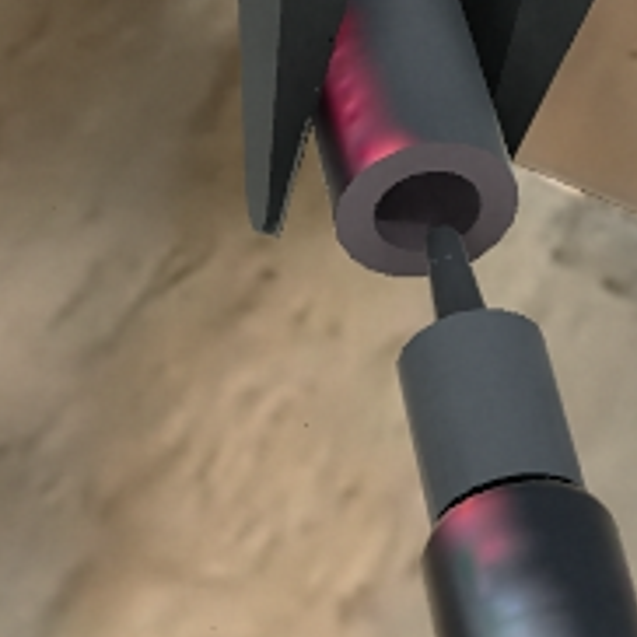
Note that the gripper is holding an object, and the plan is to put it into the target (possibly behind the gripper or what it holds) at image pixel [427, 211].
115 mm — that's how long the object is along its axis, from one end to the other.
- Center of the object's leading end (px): (440, 235)
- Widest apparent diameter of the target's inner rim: 112 px
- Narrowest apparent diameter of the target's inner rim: 77 px
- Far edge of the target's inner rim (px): (437, 248)
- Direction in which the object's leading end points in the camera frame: [-0.20, -0.71, 0.67]
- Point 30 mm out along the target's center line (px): (505, 499)
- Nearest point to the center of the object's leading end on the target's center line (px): (434, 237)
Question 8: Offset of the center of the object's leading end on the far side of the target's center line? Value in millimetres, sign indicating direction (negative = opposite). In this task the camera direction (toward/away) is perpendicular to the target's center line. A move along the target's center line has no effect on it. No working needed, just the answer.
-0.1
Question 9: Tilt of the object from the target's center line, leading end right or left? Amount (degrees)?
Right, 1 degree
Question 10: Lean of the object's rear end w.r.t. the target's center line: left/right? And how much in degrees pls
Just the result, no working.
Left, 1 degree
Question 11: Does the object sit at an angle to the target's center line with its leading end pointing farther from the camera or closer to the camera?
Closer
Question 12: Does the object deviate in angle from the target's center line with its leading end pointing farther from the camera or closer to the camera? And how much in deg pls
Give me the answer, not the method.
Closer, 5 degrees
